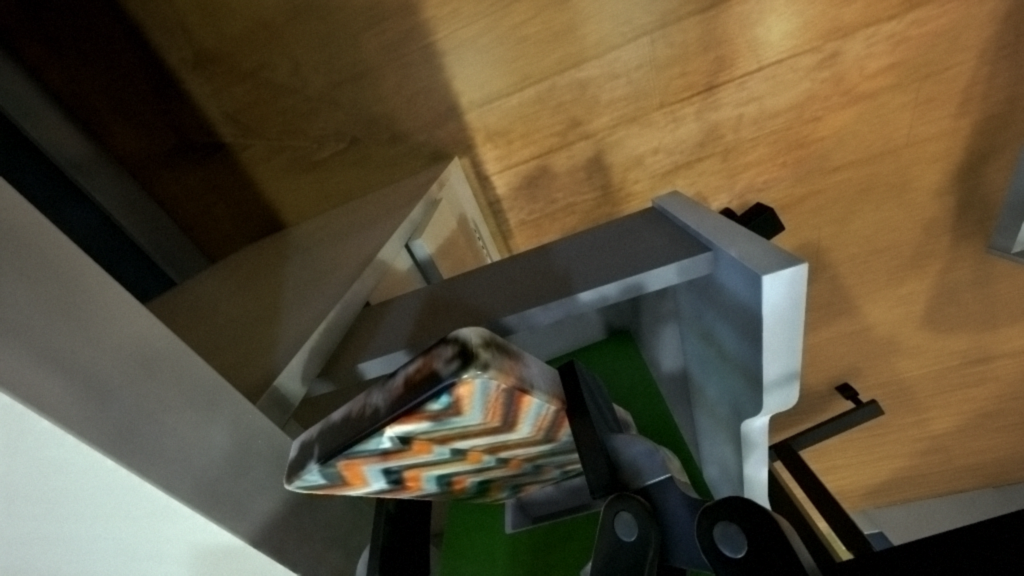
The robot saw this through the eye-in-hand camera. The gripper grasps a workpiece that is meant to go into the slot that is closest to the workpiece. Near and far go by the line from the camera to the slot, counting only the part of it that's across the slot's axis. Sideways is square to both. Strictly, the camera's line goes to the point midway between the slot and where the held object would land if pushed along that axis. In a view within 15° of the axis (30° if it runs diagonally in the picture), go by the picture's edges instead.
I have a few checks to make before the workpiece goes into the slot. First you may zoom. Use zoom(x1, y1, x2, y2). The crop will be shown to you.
zoom(260, 90, 730, 560)
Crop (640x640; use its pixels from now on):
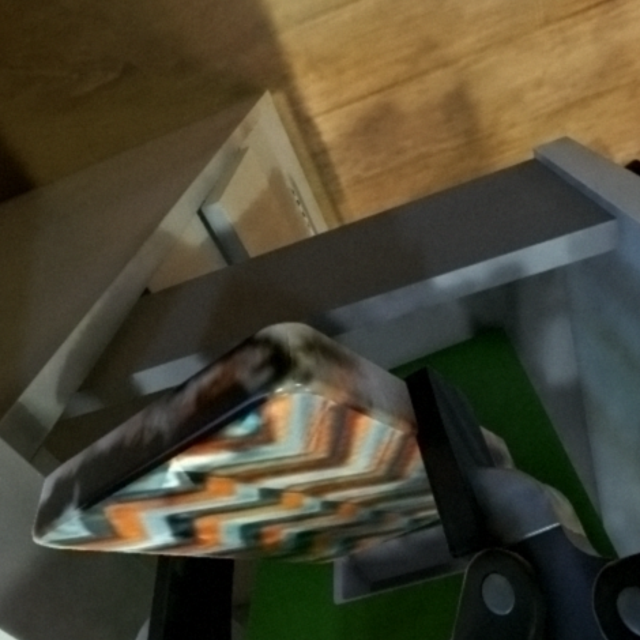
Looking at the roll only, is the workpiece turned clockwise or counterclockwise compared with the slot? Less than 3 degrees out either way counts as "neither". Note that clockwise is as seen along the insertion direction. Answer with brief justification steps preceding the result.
Across its leading end, its midline runs from (406, 483) to (418, 528)
Matched to the slot, that would run from (406, 483) to (418, 528)
So it's rolled about 0°
Final answer: neither
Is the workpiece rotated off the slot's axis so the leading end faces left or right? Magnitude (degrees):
Right, 19 degrees
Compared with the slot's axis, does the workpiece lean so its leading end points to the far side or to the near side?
Far side
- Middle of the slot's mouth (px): (440, 549)
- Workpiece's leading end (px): (412, 505)
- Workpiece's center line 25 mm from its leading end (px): (371, 495)
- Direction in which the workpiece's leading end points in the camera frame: [0.60, 0.46, 0.65]
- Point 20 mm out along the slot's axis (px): (419, 522)
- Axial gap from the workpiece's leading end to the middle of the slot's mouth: 28.5 mm
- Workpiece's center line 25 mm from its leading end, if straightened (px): (381, 464)
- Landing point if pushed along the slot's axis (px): (442, 545)
